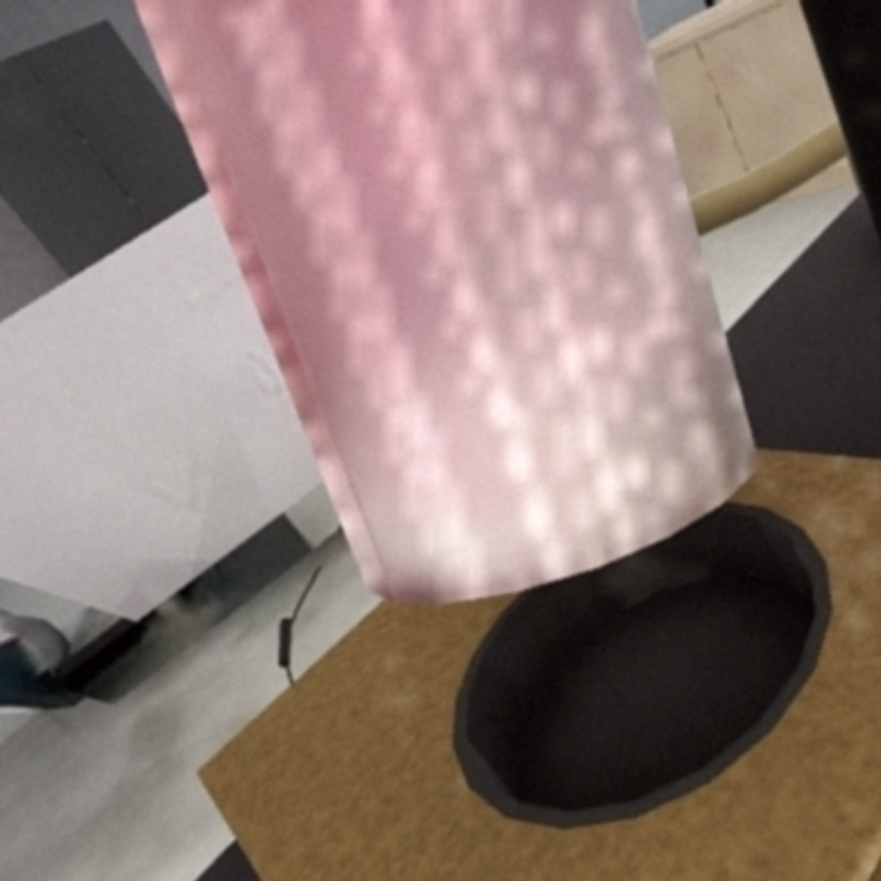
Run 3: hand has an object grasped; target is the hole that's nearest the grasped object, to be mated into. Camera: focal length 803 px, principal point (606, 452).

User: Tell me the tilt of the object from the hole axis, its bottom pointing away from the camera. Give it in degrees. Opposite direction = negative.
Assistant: -10.8
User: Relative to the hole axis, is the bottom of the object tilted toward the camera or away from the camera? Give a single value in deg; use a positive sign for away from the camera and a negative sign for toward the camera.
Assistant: -10.8
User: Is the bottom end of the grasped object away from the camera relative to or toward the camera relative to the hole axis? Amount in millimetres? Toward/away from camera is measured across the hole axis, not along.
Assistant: away, 1.8 mm
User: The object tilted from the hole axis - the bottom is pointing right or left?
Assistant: left
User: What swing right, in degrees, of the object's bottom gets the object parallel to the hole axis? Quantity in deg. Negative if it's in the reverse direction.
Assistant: 13.3
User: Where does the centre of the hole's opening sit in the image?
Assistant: (630, 636)
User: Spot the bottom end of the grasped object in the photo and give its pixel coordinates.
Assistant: (559, 504)
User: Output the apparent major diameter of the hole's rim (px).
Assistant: 388 px
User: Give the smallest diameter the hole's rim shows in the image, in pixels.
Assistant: 246 px
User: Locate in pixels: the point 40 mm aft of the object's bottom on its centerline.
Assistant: (425, 99)
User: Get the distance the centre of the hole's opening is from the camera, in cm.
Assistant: 9.0 cm
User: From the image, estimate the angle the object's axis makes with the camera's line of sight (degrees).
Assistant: 74.1 deg
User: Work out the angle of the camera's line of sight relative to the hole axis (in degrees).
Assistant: 52.3 deg
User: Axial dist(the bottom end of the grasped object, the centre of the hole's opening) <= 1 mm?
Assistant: no
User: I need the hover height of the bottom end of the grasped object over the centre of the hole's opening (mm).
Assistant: 17.4 mm
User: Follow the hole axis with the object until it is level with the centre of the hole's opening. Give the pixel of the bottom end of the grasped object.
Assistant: (633, 621)
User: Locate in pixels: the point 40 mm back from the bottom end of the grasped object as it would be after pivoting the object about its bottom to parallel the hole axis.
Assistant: (323, 128)
